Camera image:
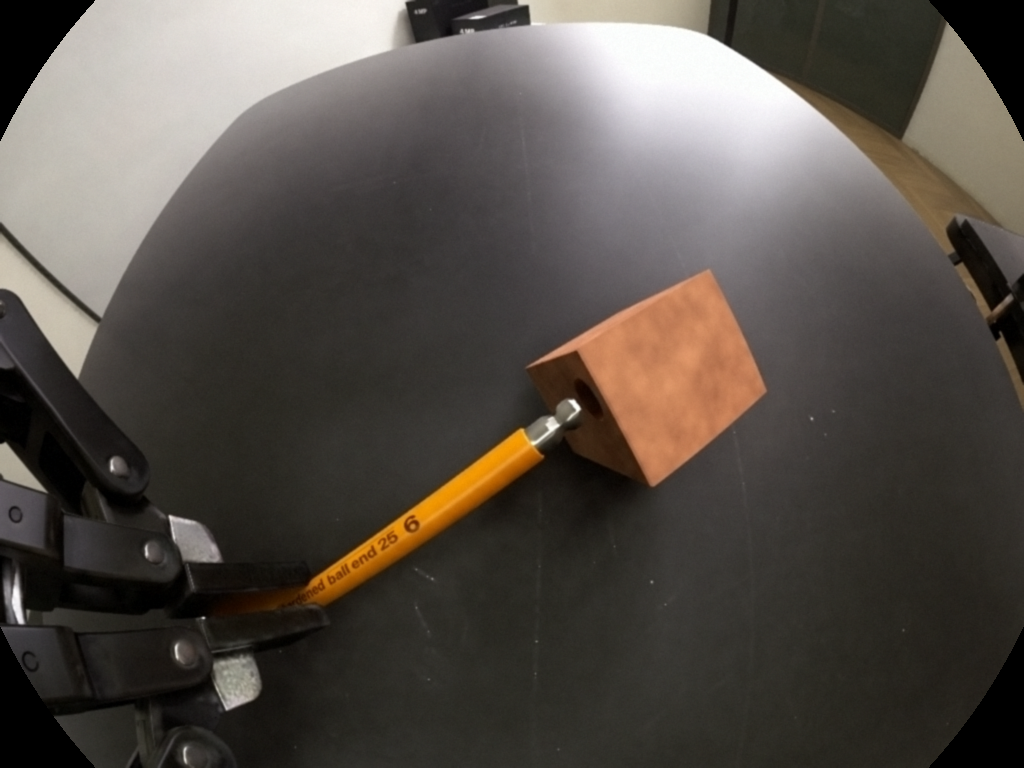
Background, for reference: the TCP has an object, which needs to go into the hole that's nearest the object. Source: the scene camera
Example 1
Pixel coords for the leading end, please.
[580, 406]
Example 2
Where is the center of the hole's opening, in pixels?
[588, 399]
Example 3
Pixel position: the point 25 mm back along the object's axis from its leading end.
[480, 481]
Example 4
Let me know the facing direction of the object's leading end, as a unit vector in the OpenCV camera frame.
[0.79, -0.61, -0.09]
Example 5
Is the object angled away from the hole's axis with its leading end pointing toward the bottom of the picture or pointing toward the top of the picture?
Up
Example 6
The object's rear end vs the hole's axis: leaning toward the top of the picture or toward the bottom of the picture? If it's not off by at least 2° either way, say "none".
Down
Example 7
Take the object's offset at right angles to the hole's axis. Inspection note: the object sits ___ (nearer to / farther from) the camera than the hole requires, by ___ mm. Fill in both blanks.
Nearer to, 3.6 mm
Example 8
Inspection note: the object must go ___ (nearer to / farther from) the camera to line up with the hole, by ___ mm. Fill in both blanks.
Farther from, 3.6 mm
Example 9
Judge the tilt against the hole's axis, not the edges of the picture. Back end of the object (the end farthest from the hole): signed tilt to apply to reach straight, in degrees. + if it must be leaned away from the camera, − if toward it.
-14°
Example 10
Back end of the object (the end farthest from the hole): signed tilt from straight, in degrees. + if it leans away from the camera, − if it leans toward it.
14°
